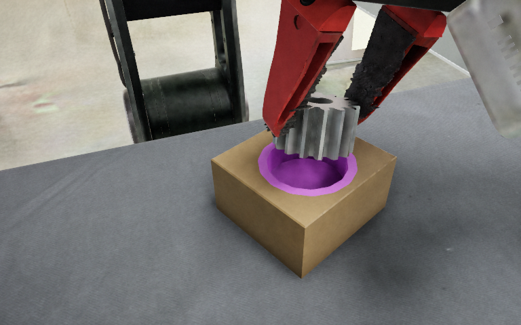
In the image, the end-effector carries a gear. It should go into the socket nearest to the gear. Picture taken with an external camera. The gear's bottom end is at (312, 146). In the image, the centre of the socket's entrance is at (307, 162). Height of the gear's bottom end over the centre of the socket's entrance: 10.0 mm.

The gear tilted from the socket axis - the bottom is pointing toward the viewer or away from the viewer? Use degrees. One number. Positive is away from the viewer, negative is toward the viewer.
-18
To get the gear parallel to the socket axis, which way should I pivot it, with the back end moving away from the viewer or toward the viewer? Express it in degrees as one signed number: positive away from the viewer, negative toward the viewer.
-18
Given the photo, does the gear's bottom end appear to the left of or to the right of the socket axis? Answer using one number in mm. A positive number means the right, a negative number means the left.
2
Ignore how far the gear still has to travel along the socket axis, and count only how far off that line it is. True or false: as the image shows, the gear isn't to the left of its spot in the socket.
True
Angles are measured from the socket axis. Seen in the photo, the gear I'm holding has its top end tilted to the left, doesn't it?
No
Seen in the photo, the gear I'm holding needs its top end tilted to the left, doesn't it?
Yes
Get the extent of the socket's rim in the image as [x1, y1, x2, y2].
[267, 138, 348, 189]
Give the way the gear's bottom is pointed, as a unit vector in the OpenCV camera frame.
[-0.07, 0.93, 0.36]
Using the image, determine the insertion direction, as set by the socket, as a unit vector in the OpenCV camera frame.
[0.02, 0.78, 0.63]
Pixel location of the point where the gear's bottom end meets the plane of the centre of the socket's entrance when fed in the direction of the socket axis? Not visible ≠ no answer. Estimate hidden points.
(311, 161)
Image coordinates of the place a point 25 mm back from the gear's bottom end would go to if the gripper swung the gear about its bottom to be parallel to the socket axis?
(315, 105)
